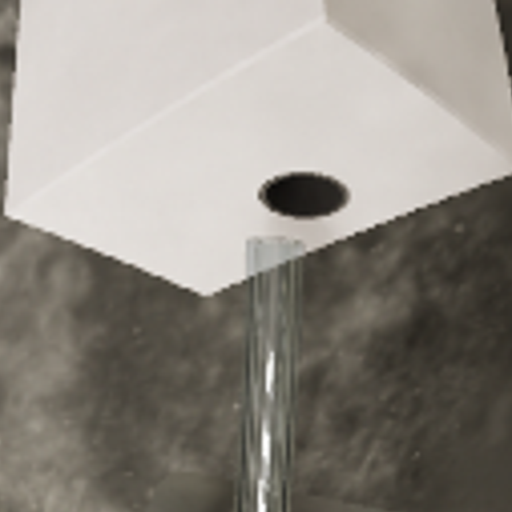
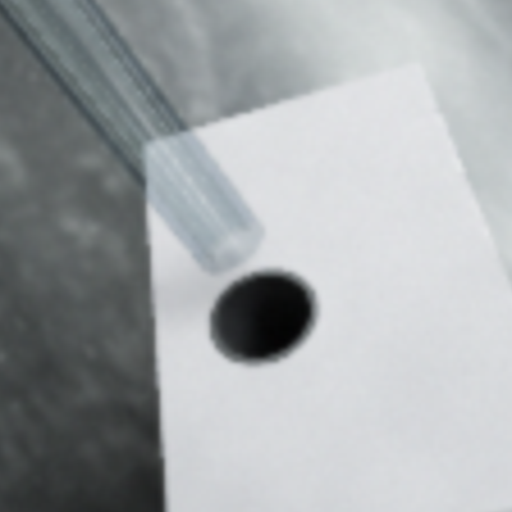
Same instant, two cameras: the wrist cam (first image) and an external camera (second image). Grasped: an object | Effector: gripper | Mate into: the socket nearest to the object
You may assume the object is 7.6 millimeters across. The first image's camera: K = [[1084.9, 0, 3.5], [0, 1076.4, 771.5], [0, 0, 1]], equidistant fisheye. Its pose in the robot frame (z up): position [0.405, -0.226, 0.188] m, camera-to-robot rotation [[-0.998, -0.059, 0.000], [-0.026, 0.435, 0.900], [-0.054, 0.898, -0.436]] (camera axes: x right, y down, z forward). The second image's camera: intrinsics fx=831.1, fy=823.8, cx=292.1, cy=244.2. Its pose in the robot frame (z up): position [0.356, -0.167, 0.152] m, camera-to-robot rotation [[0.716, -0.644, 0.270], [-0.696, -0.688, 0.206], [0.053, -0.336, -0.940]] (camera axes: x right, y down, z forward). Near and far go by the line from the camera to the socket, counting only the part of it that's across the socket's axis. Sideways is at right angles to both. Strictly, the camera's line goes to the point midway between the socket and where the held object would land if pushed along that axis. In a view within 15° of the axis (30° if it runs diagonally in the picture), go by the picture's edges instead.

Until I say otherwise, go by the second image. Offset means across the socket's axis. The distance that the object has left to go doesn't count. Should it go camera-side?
Yes.

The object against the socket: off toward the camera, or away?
away

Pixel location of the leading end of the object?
(234, 249)

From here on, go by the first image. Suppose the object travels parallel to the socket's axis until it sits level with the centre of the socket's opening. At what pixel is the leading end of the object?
(274, 215)

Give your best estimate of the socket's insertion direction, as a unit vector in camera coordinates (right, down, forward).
[0.06, -1.00, 0.02]

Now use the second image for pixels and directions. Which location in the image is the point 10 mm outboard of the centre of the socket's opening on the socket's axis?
(233, 258)

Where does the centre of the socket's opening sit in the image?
(263, 315)

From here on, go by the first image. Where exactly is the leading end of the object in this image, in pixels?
(275, 240)

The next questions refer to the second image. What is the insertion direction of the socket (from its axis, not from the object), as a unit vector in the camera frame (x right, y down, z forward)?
[0.24, 0.59, 0.77]

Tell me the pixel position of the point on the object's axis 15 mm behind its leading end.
(148, 136)

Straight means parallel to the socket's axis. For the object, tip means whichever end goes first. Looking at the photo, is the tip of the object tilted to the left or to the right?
To the right.

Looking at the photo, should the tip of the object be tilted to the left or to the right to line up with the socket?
To the left.

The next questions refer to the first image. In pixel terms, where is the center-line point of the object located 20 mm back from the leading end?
(269, 390)

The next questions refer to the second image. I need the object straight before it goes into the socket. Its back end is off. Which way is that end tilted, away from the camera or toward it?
Away from the camera.

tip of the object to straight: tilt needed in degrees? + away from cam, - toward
+21°

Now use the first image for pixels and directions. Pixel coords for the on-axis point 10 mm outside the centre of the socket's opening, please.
(307, 263)

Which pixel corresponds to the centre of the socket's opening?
(304, 196)

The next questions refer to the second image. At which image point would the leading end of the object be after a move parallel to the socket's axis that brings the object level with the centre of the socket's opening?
(245, 270)
